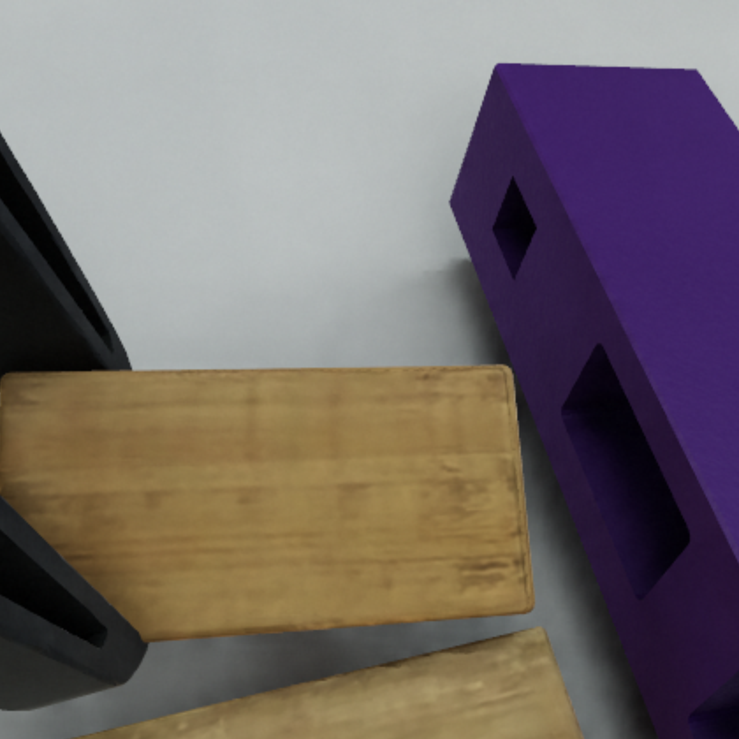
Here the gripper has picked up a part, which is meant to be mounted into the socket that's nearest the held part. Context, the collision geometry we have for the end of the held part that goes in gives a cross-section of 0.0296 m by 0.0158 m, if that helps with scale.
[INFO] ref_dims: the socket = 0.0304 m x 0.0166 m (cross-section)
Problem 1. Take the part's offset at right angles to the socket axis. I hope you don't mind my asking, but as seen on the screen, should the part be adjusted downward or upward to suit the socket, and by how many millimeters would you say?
Upward, 1.5 mm
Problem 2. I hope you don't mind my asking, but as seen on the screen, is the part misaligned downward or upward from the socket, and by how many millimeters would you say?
Downward, 1.5 mm
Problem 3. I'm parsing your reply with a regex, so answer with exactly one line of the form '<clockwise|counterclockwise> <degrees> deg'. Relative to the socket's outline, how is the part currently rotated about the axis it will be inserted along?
clockwise 25 deg
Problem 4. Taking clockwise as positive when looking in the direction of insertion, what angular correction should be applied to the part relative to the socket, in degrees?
-25°
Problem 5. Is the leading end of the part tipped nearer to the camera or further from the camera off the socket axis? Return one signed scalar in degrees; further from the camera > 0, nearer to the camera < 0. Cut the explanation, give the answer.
-4
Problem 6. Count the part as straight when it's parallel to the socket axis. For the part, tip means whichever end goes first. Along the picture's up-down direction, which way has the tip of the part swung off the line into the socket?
Downward
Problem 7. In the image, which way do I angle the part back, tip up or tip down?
Tip up
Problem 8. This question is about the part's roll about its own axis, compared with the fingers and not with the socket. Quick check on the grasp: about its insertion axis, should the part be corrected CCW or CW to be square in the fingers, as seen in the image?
CCW
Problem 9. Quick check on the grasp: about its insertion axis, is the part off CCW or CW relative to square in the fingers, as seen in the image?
CW
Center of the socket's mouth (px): (618,468)
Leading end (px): (504,491)
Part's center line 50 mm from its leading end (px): (91,509)
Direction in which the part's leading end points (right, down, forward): [0.97, 0.00, 0.22]
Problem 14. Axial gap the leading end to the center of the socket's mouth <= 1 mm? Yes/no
No
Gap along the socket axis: 16.7 mm
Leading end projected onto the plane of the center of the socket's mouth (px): (622,479)
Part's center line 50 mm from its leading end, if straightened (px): (91,534)
